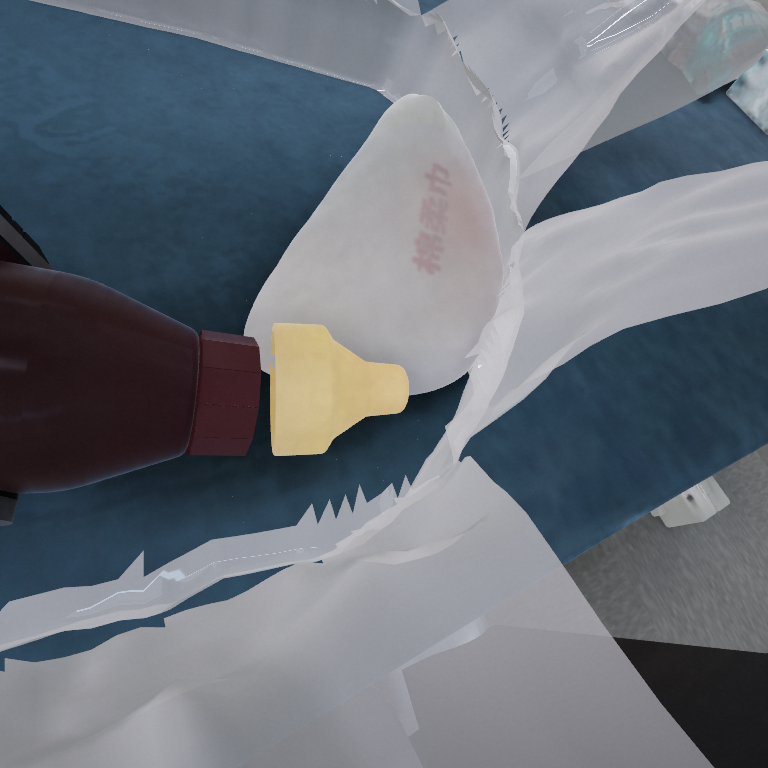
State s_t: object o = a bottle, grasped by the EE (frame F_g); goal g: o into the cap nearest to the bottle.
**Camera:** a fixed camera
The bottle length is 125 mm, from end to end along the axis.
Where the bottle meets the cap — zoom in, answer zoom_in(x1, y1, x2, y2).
zoom_in(0, 200, 450, 650)
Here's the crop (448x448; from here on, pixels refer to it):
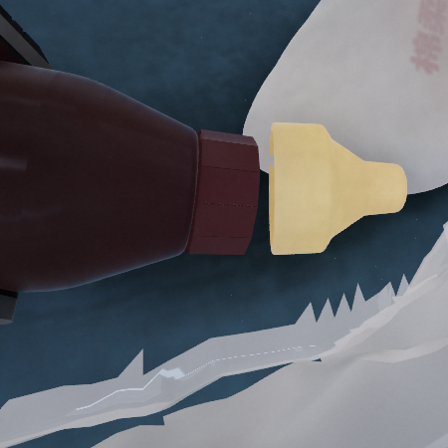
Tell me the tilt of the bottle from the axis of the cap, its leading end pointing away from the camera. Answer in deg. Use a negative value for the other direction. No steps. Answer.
12
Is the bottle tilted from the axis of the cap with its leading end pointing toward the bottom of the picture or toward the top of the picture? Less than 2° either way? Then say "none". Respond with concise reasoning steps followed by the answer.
Leading end at (245, 196)
50 mm back along its center line: (46, 179)
If it were straight, that would be at (57, 197)
The difference has a component of 17.4 px toward the top of the picture
At about 3.73 px/mm, that's 17.4 / 3.73 = 4.7 mm
Its back end leans asin(4.7 / 50) = 5° that way, so its leading end points toward the bottom of the picture
So: Down
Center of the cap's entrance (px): (271, 188)
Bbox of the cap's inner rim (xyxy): [269, 129, 274, 248]
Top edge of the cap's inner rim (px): (271, 129)
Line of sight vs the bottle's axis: 79°
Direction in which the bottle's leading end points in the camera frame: [0.87, 0.10, 0.48]
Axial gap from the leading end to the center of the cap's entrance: 8.1 mm
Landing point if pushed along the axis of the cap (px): (272, 195)
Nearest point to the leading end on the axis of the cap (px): (245, 188)
